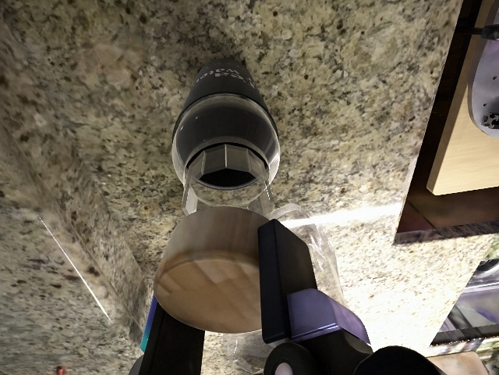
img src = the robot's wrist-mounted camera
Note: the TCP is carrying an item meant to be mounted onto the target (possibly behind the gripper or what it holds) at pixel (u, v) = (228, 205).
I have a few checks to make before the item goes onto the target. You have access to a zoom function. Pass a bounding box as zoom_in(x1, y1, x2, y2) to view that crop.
zoom_in(80, 70, 330, 320)
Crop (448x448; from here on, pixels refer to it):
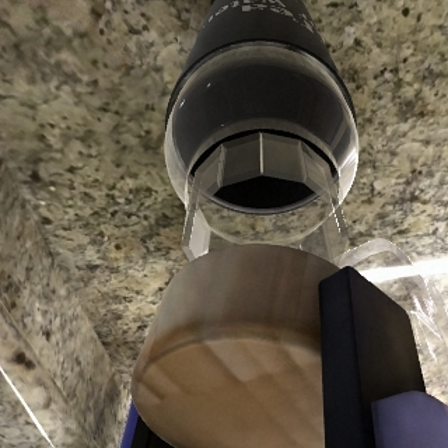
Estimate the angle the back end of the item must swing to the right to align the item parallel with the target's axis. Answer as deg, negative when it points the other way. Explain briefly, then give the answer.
Leading end at [268, 322]
20 mm back along its center line: [256, 400]
If it were straight, that would be at [270, 398]
The difference has a component of 14.3 px to the left
At about 5.02 px/mm, that's 14.3 / 5.02 = 2.8 mm
Its back end leans asin(2.8 / 20) = 8° that way, so its leading end points to the right
Answer: 8
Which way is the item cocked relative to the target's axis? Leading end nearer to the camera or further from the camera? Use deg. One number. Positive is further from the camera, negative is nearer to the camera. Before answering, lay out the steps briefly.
Leading end at [268, 322]
20 mm back along its center line: [256, 400]
If it were straight, that would be at [270, 398]
The difference has a component of 2.5 px further from the camera
At about 3.03 px/mm, that's 2.5 / 3.03 = 0.8 mm
Its back end leans asin(0.8 / 20) = 2° that way, so its leading end points nearer to the camera
Answer: -2
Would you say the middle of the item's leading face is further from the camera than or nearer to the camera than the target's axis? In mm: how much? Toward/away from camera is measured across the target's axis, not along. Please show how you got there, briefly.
Leading end at [268, 322], target at [266, 241]
Gap along the axis ≈ 19.3 mm
Pushed straight on, it lands at [266, 268]
Its miss has a component of 26.9 px further from the camera
Scale that way ≈ 2.94 px/mm
Offset = 26.9 / 2.94 = 9.1 mm
Answer: 9.1 mm further
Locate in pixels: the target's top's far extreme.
[268, 302]
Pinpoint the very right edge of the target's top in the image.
[348, 239]
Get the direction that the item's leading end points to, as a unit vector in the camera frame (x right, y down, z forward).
[0.06, -0.58, 0.81]
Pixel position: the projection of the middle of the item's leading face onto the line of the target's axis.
[267, 294]
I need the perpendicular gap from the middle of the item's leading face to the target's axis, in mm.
9.2
